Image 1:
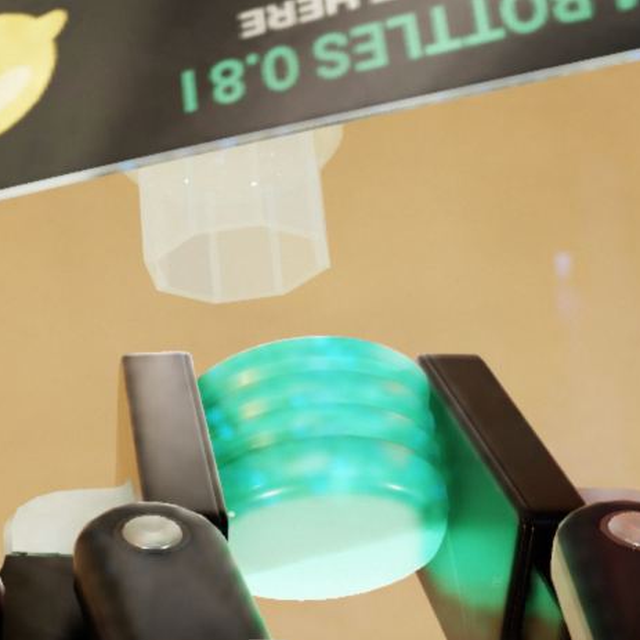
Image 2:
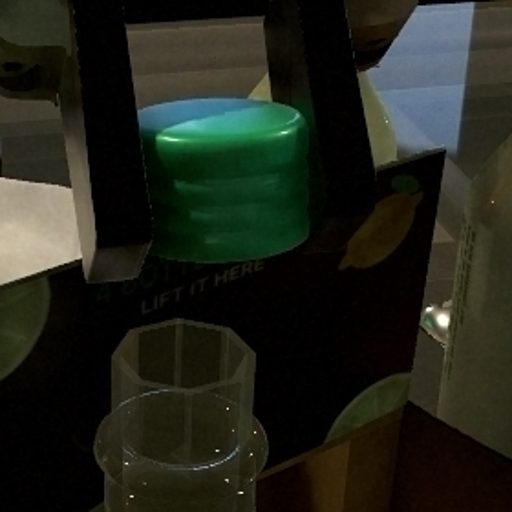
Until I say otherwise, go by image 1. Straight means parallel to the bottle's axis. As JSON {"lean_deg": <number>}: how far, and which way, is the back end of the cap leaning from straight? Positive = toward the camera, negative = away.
{"lean_deg": 11}

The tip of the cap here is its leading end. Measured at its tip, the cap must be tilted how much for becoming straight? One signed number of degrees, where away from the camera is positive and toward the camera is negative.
-11°

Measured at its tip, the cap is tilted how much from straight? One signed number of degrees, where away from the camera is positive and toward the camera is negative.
+11°

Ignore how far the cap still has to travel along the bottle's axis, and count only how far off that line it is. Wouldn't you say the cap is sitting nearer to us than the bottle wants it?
Yes

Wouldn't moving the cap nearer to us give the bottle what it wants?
No

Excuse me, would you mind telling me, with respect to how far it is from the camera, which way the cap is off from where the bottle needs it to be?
Too near the camera

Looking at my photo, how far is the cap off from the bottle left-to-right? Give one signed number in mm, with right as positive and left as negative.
+5.5 mm

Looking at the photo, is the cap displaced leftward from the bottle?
No
